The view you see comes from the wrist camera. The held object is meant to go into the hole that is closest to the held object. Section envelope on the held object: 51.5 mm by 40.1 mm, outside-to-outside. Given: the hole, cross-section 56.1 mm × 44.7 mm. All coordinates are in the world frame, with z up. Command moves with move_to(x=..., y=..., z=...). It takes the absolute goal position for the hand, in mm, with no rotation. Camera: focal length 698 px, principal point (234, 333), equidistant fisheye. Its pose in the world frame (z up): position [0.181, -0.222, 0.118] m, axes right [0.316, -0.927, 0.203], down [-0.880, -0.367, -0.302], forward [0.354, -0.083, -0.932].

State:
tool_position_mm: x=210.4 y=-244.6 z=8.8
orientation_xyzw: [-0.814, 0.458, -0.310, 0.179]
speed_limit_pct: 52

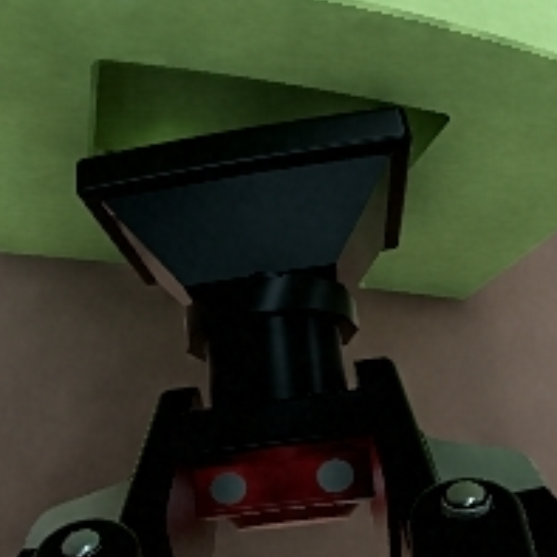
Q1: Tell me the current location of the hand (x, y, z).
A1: x=210.4 y=-244.6 z=8.8
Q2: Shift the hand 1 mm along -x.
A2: move_to(x=209.4, y=-244.6, z=8.8)
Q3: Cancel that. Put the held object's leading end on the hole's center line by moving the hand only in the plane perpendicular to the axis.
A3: move_to(x=210.0, y=-243.3, z=11.5)
